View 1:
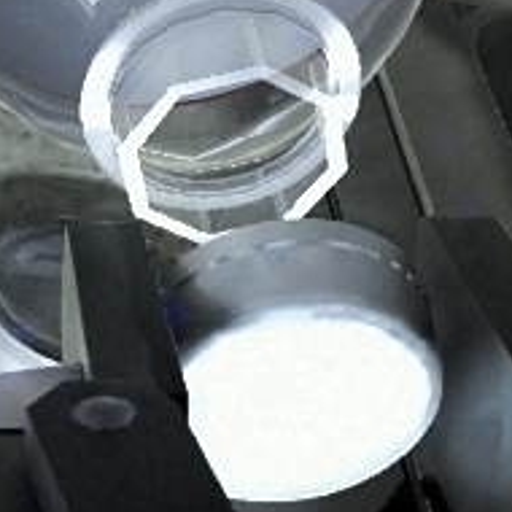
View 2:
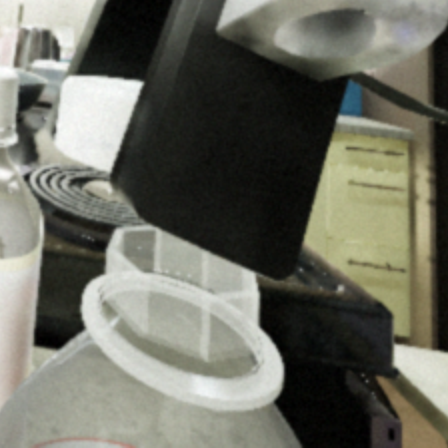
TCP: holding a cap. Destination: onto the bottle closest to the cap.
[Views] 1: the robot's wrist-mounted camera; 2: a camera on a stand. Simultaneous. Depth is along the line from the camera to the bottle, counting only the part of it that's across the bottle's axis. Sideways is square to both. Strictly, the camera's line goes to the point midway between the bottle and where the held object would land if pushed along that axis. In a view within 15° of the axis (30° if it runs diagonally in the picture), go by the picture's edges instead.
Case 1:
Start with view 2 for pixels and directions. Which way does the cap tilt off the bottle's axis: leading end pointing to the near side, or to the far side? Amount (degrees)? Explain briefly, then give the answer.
If it were straight, the cap would be seen about 76° from end-on
It's seen about 77° from end-on
Its back end leans 77 - 76 = 1° to the far side, so its leading end points to the near side
Answer: near side, 1 degree

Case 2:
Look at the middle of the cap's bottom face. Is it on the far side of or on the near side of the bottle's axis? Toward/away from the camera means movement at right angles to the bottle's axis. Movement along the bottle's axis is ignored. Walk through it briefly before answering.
View 2: leading end at x=143, y=160, bottle at x=179, y=257
View 1: leading end at x=277, y=326, bottle at x=234, y=160
Let g be the gap along the axis, d the offset away from view 2's camera, and s the offset to the right in view 2
s ≈ -6.1 mm
In view 2 it looks 11.8 mm out along the axis: 0.93 g + 0.38 d + 0.01 s = 11.8
In view 1 it looks 16.5 mm out along the axis: 0.65 g - 0.53 d - 0.55 s = 16.5
Solving: g = 15.2 mm, d = -6.1 mm
Answer: near side
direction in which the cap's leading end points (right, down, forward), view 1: [-0.01, -0.72, 0.70]
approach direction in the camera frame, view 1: [-0.02, -0.72, 0.70]
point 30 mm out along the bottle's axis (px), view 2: x=188, y=70
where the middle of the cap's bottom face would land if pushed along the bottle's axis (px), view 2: x=137, y=263
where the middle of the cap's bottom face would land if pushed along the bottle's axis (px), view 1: x=252, y=222

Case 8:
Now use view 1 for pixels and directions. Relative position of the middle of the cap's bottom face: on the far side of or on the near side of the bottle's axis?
far side

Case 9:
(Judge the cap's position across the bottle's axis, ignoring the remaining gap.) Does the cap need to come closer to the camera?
Yes.
